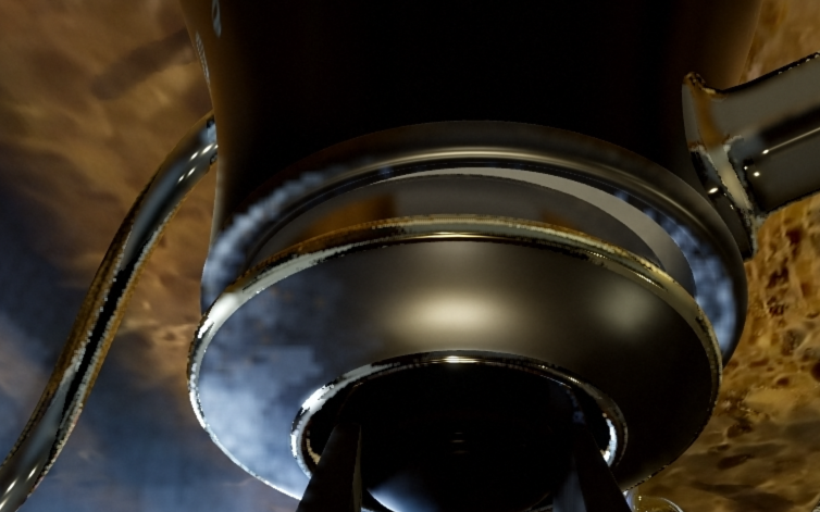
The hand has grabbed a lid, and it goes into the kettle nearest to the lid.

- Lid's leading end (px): [462, 336]
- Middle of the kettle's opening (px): [480, 351]
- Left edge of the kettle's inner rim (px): [228, 352]
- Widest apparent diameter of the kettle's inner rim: 505 px
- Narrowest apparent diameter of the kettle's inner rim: 302 px
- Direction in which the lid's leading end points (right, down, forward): [-0.05, -0.79, 0.61]
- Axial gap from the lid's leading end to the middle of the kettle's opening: 2 mm
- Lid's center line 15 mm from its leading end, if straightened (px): [461, 414]
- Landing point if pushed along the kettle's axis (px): [462, 328]

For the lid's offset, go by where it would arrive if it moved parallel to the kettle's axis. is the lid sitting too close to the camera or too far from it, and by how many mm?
too close to the camera, 7 mm

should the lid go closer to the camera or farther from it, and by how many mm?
farther from the camera, 7 mm

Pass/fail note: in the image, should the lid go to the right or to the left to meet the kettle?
To the right

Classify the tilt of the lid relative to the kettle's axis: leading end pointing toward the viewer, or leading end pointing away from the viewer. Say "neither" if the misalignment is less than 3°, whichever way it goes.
neither

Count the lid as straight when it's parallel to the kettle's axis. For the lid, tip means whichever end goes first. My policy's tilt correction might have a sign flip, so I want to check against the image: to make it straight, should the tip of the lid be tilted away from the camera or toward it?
The tip should be tilted toward the camera.
